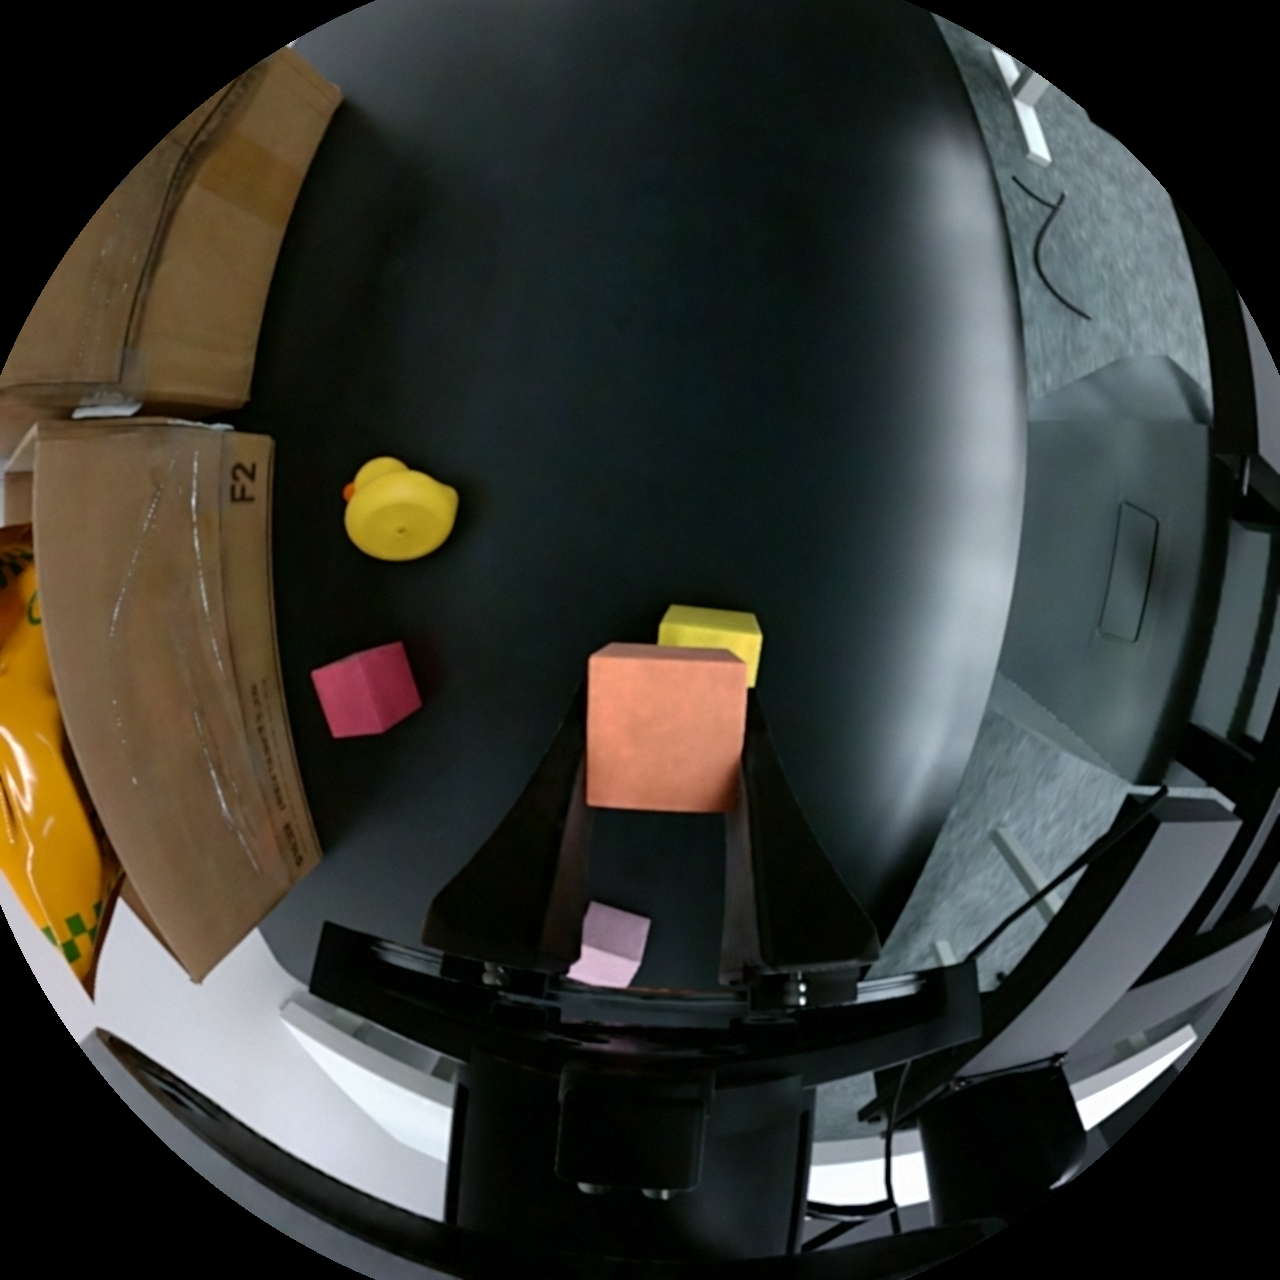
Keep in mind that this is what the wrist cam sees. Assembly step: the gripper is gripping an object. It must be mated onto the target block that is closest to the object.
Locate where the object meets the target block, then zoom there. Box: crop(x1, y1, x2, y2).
crop(550, 530, 830, 810)
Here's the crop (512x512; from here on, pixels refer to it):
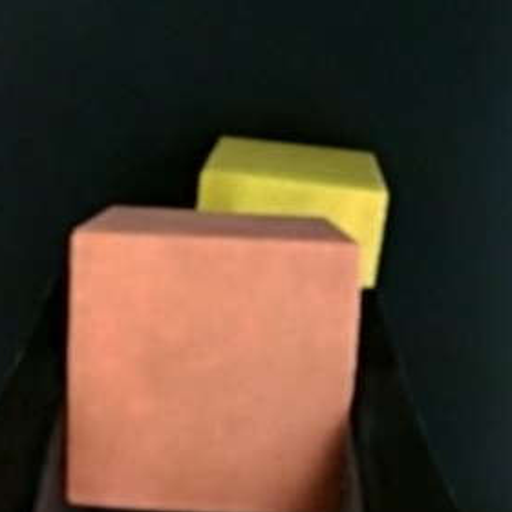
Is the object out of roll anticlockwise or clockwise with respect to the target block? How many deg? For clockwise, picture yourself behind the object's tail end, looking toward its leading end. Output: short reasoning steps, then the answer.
Across its leading end, its midline runs from [105, 315] to [322, 325]
Matched to the target block, that would run from [105, 308] to [321, 332]
So it's rolled about 4° anticlockwise
Answer: anticlockwise, 4°
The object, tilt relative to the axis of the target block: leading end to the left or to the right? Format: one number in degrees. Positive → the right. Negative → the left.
-4
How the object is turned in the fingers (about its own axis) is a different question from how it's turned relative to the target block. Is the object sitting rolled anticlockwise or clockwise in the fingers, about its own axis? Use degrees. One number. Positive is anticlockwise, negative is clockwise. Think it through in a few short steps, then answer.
Across its leading end, its midline runs from [105, 315] to [322, 325]
Square in the fingers, that would run from [105, 315] to [322, 325]
So it's rolled about 0°
Answer: 0
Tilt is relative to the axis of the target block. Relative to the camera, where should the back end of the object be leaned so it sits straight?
Away from the camera
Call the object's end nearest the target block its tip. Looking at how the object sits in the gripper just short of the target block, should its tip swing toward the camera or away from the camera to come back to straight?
Its tip should swing 11° toward the camera.
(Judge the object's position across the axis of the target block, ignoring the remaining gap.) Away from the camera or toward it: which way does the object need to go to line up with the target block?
toward
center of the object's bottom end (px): [213, 321]
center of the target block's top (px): [282, 269]
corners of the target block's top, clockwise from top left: [198, 167], [388, 191], [359, 364], [181, 340]
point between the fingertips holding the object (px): [213, 316]
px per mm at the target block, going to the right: 5.3
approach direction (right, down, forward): [0.16, -0.25, 0.96]
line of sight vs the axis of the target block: 19°
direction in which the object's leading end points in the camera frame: [0.06, -0.08, 1.00]
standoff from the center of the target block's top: 26.6 mm
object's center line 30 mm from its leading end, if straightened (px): [187, 408]
